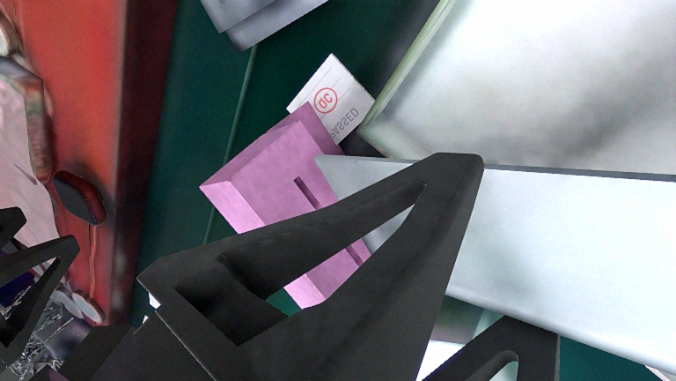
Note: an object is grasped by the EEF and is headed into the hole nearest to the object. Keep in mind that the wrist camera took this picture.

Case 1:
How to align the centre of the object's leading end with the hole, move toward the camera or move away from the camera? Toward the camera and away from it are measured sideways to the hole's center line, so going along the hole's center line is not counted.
Toward

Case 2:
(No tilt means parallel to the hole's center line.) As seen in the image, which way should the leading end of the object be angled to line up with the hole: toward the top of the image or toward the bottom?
bottom

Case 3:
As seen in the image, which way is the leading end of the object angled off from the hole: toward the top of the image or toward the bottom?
top

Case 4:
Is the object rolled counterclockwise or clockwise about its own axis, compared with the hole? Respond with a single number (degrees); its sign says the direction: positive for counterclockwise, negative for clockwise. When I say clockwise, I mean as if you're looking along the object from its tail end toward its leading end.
-1

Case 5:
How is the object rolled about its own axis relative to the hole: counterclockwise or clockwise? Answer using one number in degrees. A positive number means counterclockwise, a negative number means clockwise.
-1

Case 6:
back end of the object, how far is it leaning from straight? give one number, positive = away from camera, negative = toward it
+6°

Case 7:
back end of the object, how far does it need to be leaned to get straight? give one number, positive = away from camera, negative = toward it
-6°
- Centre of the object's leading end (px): [351, 217]
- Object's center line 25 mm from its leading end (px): [395, 227]
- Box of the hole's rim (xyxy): [293, 175, 383, 293]
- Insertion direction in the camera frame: [-0.52, 0.05, 0.85]
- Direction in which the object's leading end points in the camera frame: [-0.60, -0.10, 0.80]
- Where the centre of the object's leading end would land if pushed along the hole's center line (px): [343, 217]
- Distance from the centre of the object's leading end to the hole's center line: 8.1 mm
